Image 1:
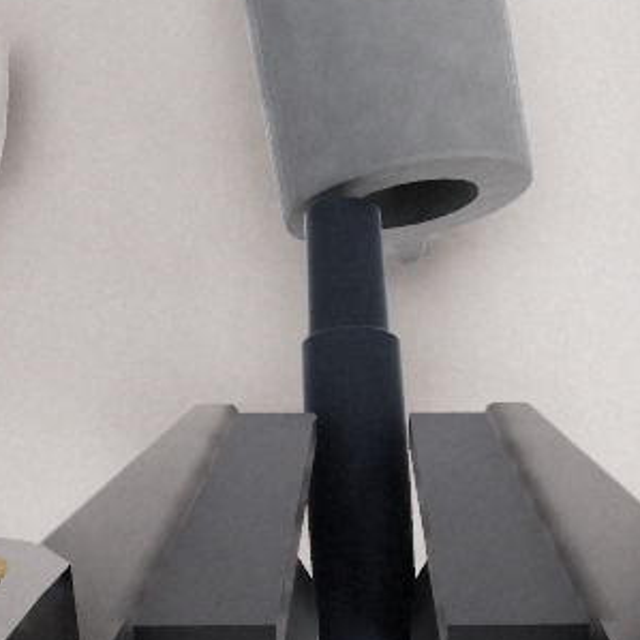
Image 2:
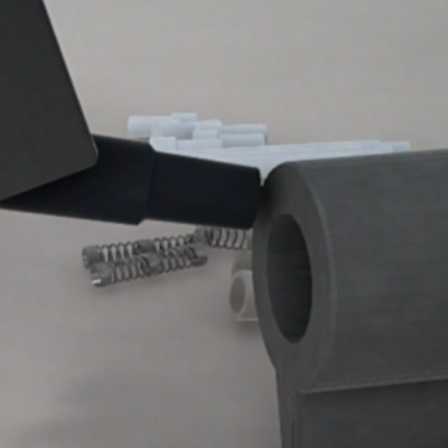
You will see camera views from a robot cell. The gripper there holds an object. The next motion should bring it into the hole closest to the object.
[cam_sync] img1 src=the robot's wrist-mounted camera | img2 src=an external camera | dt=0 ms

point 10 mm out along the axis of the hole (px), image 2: (210,285)
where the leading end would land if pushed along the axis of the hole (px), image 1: (338,194)
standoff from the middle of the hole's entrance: 2.2 mm
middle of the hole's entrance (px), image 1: (408,205)
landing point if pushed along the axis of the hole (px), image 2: (269,197)
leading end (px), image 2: (251,199)
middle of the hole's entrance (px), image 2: (288,278)

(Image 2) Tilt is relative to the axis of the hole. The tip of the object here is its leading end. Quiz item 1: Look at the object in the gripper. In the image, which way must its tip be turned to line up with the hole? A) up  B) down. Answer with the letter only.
A

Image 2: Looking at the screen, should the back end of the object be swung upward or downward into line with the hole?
downward

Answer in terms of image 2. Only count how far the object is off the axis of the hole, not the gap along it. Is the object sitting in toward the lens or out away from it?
out

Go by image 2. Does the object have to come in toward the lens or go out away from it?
in

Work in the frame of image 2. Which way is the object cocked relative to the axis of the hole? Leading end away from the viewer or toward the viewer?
toward

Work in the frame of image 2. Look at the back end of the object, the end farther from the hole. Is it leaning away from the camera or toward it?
Away
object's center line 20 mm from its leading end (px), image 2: (94,177)
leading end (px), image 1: (342,216)
